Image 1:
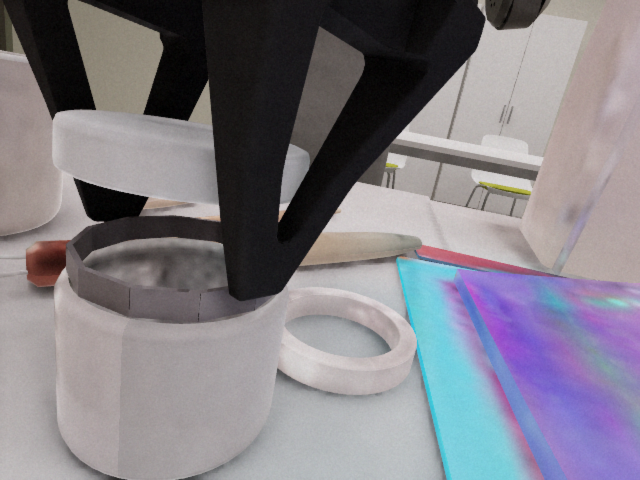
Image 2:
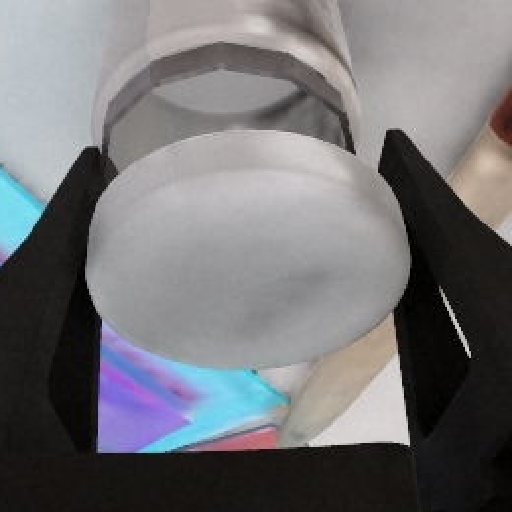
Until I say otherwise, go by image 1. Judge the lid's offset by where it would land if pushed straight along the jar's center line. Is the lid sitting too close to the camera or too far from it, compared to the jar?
Too far

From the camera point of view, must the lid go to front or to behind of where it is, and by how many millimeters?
To front, 3.8 mm

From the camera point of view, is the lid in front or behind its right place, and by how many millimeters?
Behind, 3.8 mm
